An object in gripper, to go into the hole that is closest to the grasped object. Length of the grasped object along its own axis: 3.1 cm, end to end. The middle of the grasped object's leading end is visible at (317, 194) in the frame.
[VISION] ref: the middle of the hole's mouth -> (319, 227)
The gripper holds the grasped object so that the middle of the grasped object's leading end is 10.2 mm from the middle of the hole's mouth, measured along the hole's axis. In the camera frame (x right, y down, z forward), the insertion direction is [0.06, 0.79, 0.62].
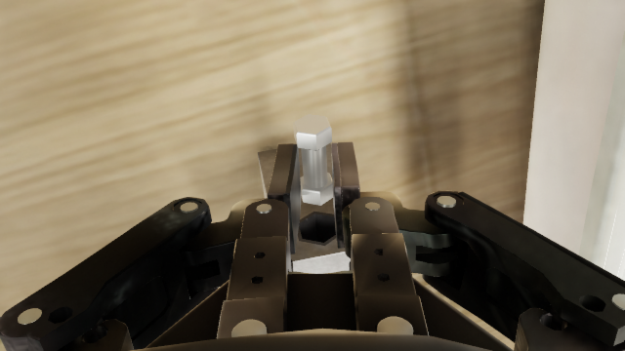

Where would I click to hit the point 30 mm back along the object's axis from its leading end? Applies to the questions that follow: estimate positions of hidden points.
(312, 126)

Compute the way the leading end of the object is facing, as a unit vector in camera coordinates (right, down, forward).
[0.06, 0.77, 0.63]

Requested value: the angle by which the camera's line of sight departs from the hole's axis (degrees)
47 degrees

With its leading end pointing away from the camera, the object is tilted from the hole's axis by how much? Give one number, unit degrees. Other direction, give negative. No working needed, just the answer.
1

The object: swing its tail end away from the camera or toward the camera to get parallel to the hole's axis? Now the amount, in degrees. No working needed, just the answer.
away, 1 degree

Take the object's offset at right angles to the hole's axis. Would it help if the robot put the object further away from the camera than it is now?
No

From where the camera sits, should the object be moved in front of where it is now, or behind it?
in front

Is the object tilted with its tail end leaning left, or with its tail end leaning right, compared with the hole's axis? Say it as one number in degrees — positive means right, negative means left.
0

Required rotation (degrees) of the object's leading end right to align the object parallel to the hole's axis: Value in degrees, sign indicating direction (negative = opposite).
0
